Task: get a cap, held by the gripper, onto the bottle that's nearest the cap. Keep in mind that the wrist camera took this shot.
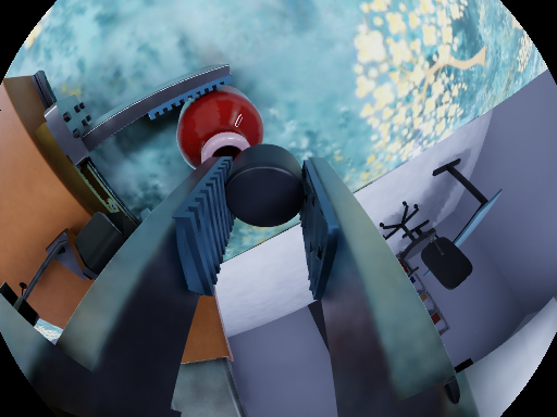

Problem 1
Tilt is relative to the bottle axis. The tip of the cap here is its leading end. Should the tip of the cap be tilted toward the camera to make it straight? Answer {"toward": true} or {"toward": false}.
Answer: {"toward": true}
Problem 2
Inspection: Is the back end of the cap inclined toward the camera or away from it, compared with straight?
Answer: The back end is inclined 9° toward the camera.
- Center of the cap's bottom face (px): (266, 176)
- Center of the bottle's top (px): (228, 162)
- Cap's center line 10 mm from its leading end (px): (264, 193)
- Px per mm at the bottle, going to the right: 2.4
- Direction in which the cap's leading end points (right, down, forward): [0.01, -0.66, 0.75]
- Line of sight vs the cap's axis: 33°
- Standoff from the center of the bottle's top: 15 mm
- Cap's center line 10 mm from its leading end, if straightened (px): (274, 193)
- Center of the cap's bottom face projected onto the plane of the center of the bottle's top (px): (255, 155)
